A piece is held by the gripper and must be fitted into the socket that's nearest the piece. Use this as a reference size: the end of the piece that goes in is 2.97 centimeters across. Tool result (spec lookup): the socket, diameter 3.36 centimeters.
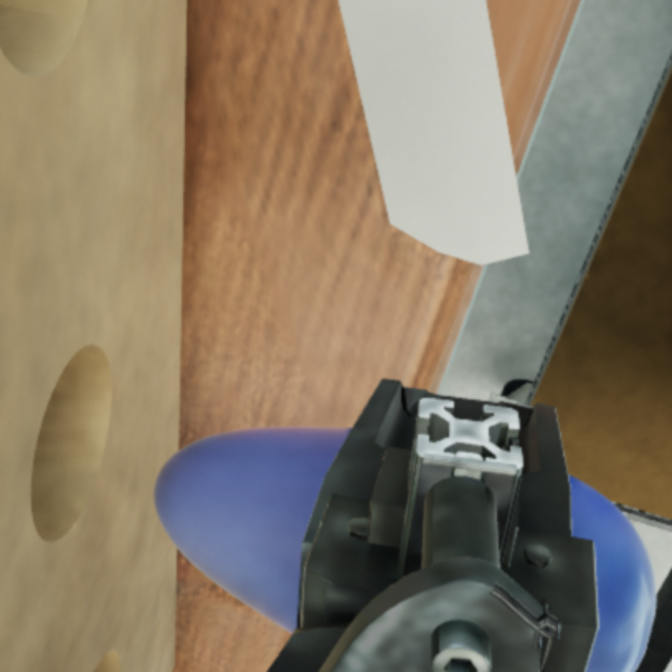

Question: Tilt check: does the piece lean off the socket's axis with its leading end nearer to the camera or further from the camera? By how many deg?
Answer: Further, 14°
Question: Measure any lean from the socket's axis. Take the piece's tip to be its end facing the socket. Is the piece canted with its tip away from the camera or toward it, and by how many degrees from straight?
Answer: Tip away from the camera, 14°
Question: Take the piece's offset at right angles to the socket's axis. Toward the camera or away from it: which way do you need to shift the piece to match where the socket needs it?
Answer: Toward
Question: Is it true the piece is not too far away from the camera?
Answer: No
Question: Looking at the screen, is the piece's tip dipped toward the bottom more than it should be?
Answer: No
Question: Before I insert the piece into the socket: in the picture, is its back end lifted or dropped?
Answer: Dropped
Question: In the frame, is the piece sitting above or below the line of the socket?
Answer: Below
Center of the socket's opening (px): x=74, y=442
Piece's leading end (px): x=160, y=480
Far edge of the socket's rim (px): x=104, y=449
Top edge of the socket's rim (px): x=98, y=344
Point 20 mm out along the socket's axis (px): x=191, y=466
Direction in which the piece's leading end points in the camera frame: [-0.92, -0.23, 0.31]
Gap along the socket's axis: 14.9 mm
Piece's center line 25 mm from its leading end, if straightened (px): x=306, y=510
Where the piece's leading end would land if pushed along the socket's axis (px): x=75, y=462
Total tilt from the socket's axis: 14°
